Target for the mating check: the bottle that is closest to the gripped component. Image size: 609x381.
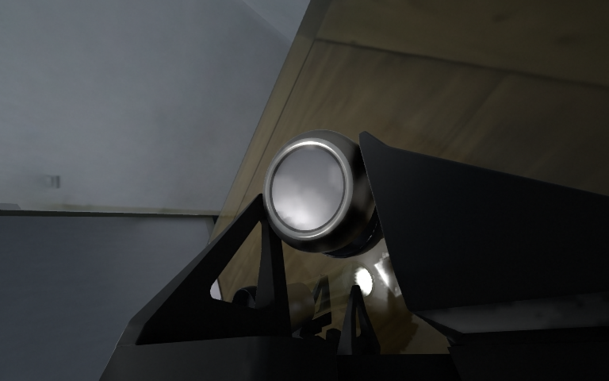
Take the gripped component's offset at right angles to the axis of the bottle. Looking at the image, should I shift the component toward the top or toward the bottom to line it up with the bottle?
Shift it toward the bottom of the image.
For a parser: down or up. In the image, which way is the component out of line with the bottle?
up
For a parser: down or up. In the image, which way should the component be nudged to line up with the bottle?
down
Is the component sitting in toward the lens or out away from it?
out
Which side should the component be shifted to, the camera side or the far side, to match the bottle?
The camera side, 2 mm.
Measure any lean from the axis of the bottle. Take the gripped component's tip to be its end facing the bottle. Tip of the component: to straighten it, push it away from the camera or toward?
Toward
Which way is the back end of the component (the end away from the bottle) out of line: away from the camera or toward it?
Toward it
